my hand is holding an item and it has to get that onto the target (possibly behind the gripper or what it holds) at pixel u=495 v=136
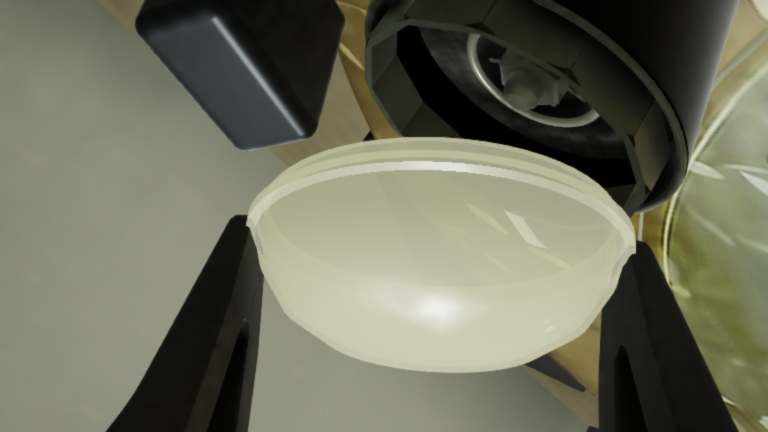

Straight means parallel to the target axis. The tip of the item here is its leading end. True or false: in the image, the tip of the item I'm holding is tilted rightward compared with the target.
False
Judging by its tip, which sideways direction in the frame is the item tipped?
Left
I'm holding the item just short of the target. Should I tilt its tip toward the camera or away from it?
Toward the camera.
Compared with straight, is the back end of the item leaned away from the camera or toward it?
Toward the camera
